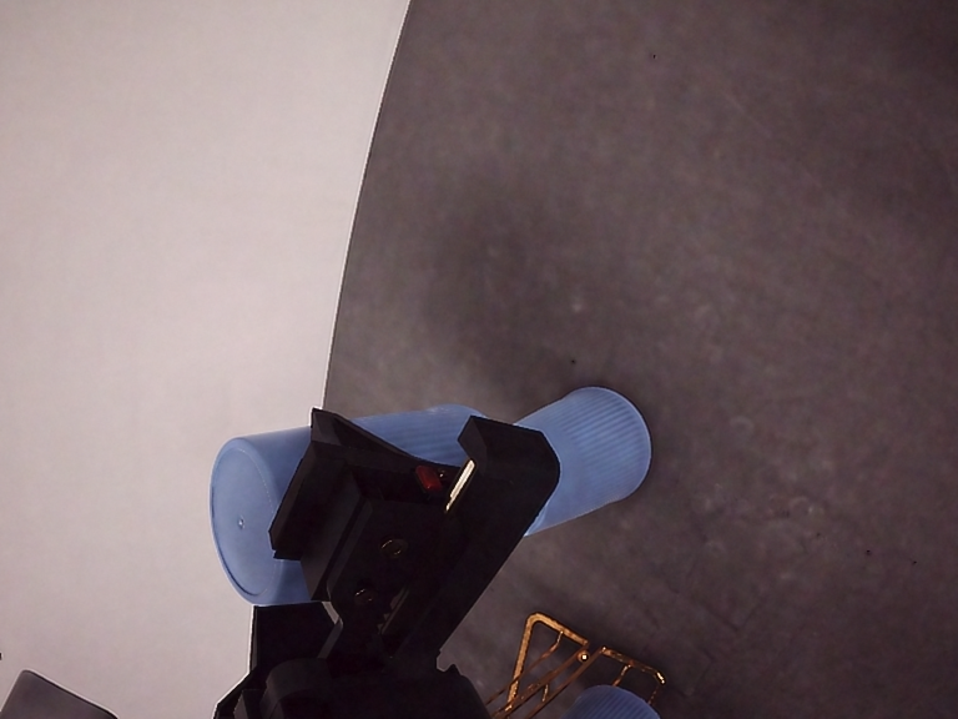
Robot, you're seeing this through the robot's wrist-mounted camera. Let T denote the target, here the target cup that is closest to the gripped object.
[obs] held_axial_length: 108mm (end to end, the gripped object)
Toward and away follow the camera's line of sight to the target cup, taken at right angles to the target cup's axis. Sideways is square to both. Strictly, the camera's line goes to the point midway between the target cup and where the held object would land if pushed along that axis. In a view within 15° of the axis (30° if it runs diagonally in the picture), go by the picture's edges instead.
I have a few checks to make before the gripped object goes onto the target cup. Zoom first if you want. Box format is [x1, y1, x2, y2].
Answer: [70, 160, 620, 710]
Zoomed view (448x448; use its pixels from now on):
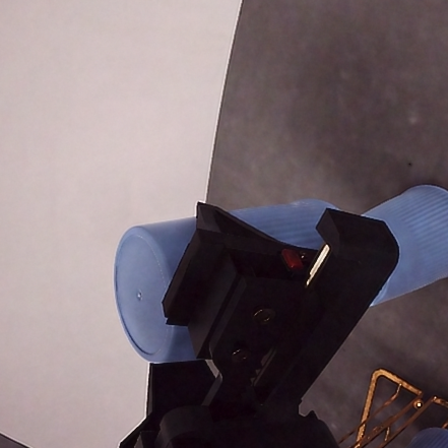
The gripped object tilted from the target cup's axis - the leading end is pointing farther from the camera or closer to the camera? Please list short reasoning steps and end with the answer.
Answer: If it were straight, the gripped object would be seen about 48° from end-on
It's seen about 41° from end-on
Its tail end leans 48 - 41 = 7° closer to the camera, so its leading end points farther from the camera
So: farther
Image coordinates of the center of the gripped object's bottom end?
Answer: x=310, y=270
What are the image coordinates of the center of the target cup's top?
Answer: x=352, y=267
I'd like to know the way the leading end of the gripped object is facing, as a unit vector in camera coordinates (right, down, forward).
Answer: [0.60, 0.09, 0.79]
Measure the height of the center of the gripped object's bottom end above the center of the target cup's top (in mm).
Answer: 38.4 mm
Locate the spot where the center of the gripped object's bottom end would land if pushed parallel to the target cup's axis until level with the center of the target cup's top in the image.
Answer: x=351, y=254
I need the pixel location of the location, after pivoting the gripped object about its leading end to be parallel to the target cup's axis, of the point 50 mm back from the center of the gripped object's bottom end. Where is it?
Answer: x=241, y=295
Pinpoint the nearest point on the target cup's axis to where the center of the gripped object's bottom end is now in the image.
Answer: x=312, y=284
